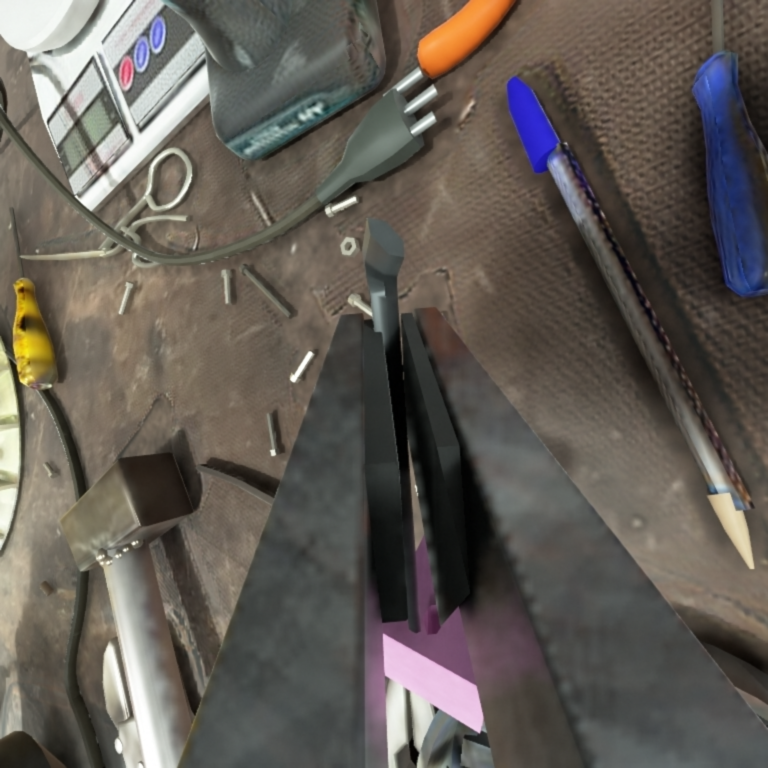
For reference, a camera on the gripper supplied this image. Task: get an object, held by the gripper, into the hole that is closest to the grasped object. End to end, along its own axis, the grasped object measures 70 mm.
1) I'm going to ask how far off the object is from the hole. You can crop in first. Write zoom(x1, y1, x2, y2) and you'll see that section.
zoom(270, 460, 540, 730)
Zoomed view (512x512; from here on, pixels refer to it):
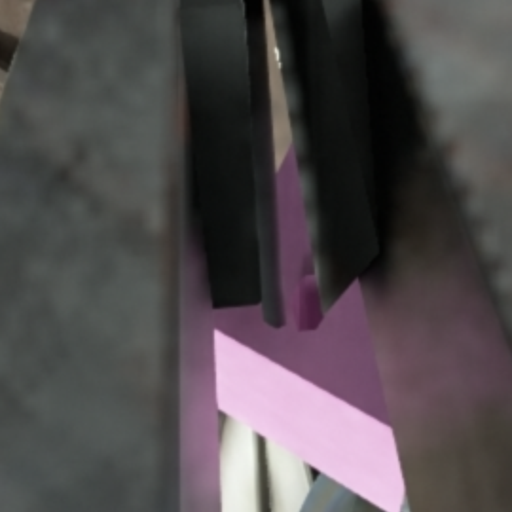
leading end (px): (280, 327)
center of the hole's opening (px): (310, 300)
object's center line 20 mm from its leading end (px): (260, 145)
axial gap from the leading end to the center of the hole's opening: 1.0 mm
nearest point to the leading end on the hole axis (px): (310, 296)
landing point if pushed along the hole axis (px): (280, 331)
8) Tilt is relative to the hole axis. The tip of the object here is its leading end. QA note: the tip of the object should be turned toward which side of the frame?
Left
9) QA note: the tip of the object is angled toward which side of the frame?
Right
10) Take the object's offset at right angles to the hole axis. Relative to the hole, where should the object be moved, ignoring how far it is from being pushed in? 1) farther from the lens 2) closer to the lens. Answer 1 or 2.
1
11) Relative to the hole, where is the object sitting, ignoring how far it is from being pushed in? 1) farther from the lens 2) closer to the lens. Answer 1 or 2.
2
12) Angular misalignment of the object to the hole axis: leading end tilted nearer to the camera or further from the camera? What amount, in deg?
25 deg nearer
